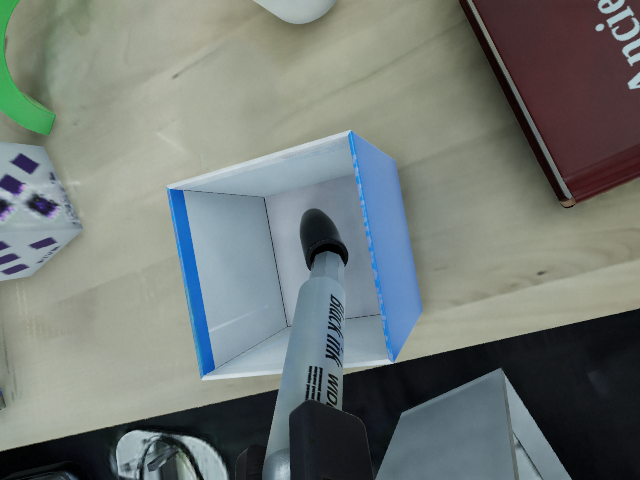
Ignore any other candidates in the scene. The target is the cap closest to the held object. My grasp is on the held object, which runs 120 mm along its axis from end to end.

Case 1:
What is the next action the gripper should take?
Tilt the held object's back end 13° right and 4° farther from the camera, pivoting on its leading end. Move the held object 2 mm closer to the camera. Then slide it straight in.
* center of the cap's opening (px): (327,258)
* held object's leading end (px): (328,264)
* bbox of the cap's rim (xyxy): [310, 243, 344, 273]
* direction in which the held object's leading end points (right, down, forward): [0.07, -0.46, 0.89]
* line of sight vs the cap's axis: 32°
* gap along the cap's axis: 3 mm
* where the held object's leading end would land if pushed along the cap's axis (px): (326,261)
